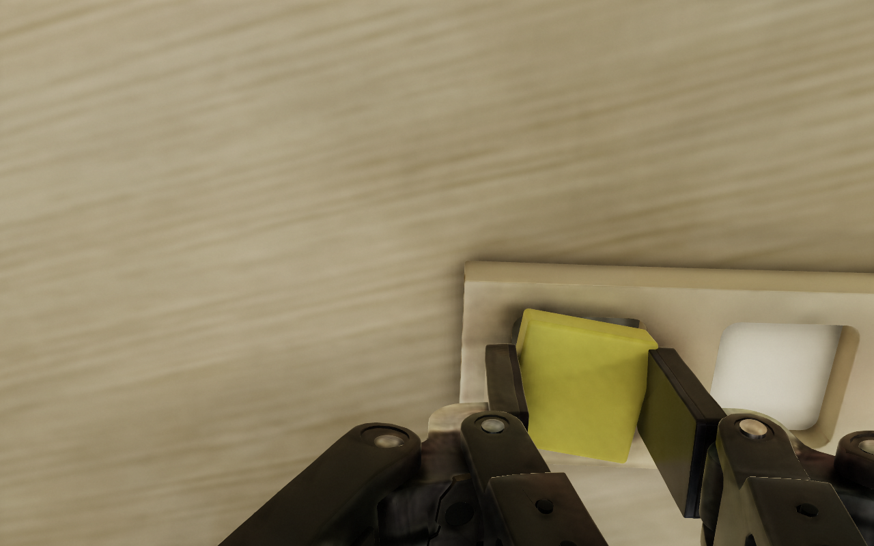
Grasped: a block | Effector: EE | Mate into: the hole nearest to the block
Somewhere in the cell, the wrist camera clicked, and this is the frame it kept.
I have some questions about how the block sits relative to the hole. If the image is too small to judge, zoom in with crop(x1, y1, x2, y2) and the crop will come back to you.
crop(410, 240, 690, 520)
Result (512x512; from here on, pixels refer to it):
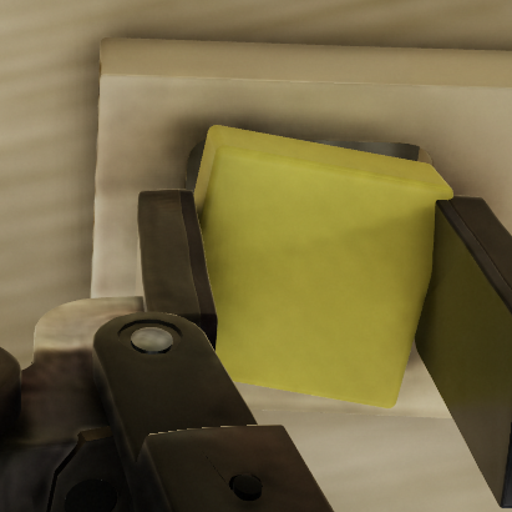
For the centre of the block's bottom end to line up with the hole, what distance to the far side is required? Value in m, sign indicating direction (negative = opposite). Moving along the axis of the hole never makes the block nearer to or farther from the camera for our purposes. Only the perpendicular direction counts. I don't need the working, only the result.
0.0049
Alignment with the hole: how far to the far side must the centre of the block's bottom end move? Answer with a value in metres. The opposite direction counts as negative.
0.0049
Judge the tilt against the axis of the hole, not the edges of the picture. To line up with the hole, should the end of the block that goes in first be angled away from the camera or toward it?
toward
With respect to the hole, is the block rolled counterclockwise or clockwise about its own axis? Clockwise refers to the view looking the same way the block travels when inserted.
clockwise
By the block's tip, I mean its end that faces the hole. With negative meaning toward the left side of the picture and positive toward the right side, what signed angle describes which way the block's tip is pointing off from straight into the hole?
-4°
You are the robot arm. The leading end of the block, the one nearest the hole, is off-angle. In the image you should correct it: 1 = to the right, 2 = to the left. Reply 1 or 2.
1
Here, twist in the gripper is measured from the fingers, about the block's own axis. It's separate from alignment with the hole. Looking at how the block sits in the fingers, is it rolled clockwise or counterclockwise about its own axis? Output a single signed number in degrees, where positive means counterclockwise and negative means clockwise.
-10
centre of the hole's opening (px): (300, 256)
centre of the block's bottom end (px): (294, 250)
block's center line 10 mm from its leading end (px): (308, 280)
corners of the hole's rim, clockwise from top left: (188, 134), (439, 145), (404, 369), (172, 359)
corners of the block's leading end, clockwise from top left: (208, 121), (434, 162), (376, 374), (160, 335)
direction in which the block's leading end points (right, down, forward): [0.01, -0.24, 0.97]
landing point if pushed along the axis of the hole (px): (289, 228)
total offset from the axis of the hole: 0.0049 m
